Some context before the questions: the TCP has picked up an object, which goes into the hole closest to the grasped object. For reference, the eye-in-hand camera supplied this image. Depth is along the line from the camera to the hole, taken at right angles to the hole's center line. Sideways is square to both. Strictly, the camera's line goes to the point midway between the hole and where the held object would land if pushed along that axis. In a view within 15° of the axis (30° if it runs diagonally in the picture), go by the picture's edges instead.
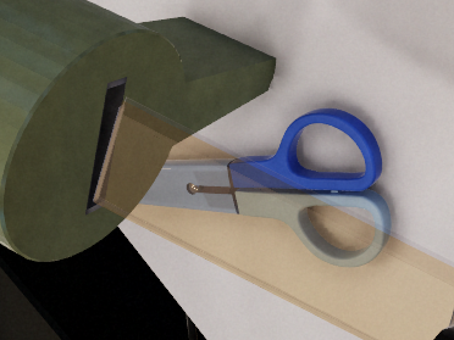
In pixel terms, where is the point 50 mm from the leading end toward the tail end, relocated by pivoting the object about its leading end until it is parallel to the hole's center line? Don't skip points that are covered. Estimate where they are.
(303, 251)

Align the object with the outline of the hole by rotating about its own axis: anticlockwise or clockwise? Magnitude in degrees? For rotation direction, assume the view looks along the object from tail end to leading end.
Clockwise, 4 deg

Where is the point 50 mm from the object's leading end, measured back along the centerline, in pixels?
(312, 254)

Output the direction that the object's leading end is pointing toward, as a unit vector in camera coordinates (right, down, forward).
[-0.89, -0.45, 0.04]

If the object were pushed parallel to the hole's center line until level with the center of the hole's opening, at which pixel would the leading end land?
(75, 133)

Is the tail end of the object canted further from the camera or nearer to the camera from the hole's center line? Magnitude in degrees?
Further, 13 deg

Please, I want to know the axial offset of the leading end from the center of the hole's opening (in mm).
9.3 mm

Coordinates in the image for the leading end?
(108, 150)

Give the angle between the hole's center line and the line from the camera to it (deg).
58 deg

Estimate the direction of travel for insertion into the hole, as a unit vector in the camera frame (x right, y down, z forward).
[-0.88, -0.39, 0.26]

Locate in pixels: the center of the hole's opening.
(105, 147)

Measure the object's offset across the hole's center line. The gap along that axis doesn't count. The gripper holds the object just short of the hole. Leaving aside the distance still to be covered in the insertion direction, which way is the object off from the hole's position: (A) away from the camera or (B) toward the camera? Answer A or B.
B

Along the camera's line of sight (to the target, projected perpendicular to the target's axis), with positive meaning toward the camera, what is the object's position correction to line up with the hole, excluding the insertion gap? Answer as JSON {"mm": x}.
{"mm": -13.4}
